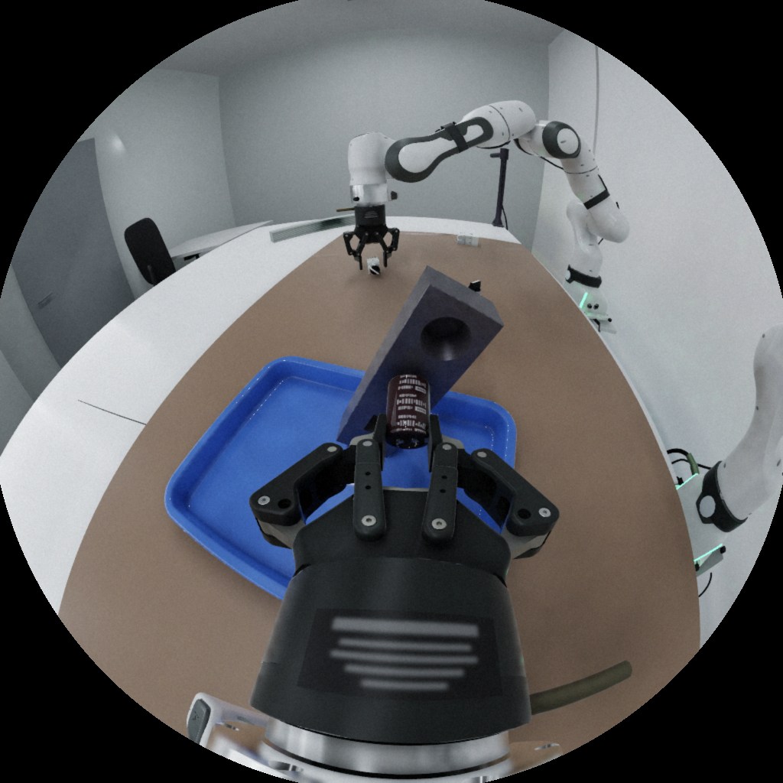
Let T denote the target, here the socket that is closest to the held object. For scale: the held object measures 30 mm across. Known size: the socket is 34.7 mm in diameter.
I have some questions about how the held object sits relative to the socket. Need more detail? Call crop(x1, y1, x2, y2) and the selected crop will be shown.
crop(320, 320, 480, 480)
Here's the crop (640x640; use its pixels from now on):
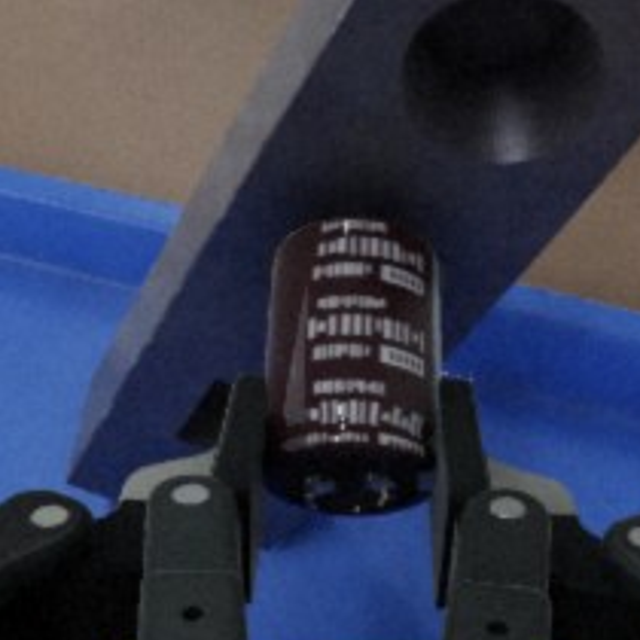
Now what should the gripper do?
Tilt the held object's rear end 12.0 degrees nearer to the camera, pivoting on its leading end. Move the held object 11 mm further from the camera. Then guide it straight in.
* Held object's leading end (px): x=355, y=262
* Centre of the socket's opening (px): x=355, y=280
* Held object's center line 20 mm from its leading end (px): x=353, y=358
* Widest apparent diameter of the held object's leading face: 163 px
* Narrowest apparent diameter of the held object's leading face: 93 px
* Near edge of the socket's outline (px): x=358, y=212
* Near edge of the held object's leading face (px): x=358, y=212
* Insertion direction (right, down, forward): [0.08, -0.70, 0.71]
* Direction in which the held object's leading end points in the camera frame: [0.06, -0.83, 0.55]
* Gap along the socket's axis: 6 mm
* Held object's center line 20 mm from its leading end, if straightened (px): x=352, y=343
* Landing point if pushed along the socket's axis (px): x=356, y=238
